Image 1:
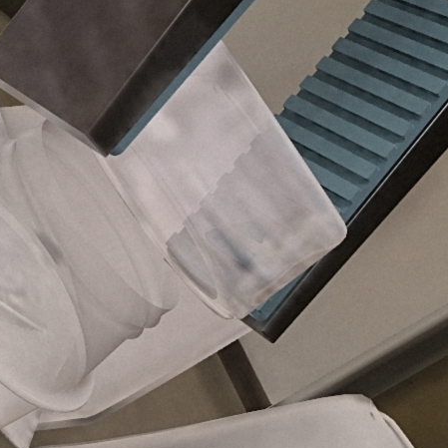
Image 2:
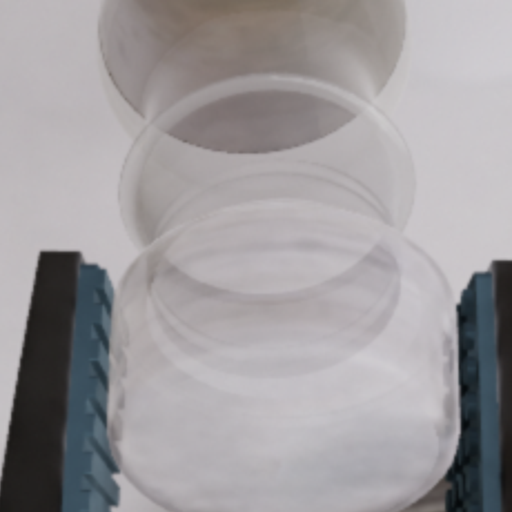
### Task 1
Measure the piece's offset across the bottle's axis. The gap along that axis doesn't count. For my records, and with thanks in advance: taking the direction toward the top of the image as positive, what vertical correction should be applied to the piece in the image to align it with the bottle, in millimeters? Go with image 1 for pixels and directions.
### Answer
+0.8 mm
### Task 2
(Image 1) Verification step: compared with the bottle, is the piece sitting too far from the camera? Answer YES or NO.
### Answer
NO
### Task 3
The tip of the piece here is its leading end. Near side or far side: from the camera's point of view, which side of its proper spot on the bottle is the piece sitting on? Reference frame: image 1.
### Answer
Near side
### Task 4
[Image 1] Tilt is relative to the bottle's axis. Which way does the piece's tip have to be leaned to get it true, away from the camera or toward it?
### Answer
Away
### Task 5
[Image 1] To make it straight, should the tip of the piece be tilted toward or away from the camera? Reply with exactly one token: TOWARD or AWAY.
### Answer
AWAY
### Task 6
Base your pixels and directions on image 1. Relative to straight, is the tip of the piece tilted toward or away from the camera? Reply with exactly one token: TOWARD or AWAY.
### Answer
TOWARD
